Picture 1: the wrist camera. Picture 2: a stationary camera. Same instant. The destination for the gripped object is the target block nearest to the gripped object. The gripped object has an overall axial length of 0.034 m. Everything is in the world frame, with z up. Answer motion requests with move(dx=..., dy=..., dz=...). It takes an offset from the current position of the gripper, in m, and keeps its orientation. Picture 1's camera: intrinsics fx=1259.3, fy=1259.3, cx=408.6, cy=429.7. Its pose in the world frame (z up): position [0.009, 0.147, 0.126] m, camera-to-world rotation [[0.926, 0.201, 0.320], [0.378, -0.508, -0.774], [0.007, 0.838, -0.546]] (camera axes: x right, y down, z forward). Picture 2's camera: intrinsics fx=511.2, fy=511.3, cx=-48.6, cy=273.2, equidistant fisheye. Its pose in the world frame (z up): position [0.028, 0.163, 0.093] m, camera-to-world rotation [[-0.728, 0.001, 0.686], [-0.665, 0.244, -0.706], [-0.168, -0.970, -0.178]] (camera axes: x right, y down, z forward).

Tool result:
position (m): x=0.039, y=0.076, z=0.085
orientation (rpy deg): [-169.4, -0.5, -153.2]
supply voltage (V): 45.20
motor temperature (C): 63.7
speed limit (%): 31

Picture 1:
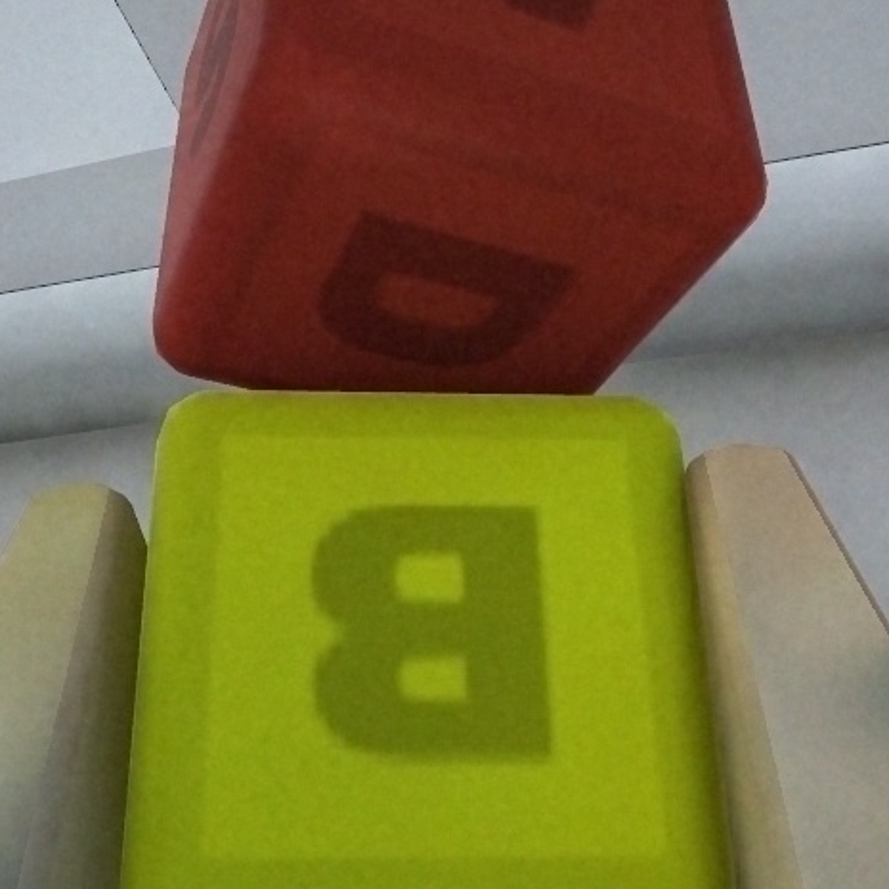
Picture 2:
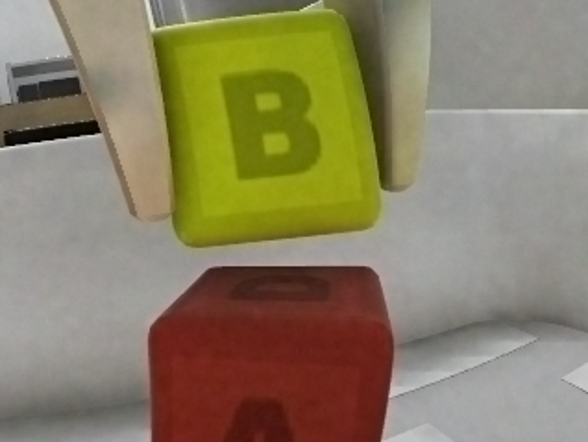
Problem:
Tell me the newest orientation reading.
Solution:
[-169.4, -0.5, -153.2]
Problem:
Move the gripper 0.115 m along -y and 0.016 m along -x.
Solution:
move(dx=-0.016, dy=-0.115, dz=0.000)
